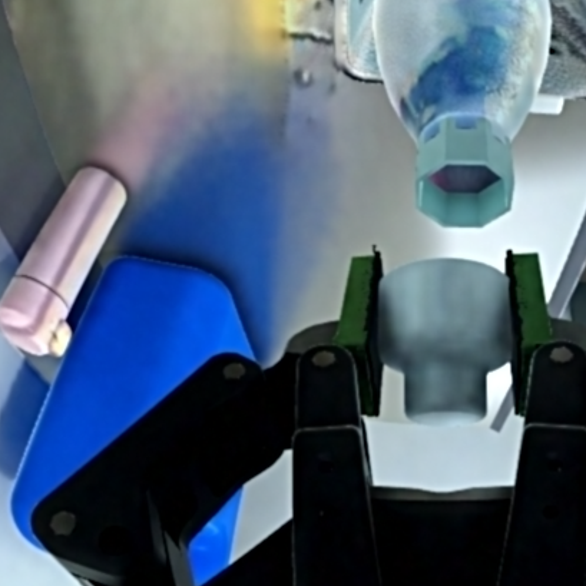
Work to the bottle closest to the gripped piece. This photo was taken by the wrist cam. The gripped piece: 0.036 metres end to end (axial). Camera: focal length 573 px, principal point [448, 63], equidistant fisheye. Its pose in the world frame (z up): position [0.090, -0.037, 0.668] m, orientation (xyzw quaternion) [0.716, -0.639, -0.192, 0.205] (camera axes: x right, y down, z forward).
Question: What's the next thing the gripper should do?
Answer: Swing the gripped piece's tail end 8.4° nearer to the camera, pivoting on its leading end. Shift the gripped piece 4.9 mm to the right and 8.9 mm nearer to the camera. Then push it straight on.
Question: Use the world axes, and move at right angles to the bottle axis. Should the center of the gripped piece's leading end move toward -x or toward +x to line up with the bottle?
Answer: +x
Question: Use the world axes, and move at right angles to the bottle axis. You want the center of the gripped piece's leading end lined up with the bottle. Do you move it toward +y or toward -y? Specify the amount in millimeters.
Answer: -y, 3.8 mm
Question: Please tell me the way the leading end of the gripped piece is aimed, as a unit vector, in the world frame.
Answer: [0.14, 0.03, -0.99]
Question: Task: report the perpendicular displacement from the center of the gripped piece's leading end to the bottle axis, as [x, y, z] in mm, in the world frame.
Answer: [9.4, -3.8, 0.0]
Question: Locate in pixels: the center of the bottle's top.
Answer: [464, 196]
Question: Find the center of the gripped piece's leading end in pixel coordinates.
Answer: [445, 287]
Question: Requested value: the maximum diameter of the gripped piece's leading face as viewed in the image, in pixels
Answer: 133 px
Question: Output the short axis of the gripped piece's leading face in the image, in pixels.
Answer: 59 px
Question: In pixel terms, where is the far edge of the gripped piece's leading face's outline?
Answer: [445, 313]
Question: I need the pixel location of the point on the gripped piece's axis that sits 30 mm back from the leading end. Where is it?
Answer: [445, 396]
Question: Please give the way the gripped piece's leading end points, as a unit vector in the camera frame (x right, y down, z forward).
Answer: [-0.01, -0.66, 0.75]
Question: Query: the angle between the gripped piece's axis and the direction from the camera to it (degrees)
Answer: 63.5°
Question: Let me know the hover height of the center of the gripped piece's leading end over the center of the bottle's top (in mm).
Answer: 24.8 mm
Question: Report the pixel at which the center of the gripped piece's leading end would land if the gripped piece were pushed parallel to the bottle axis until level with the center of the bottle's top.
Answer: [446, 217]
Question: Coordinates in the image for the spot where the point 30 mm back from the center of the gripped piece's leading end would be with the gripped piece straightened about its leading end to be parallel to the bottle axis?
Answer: [443, 390]
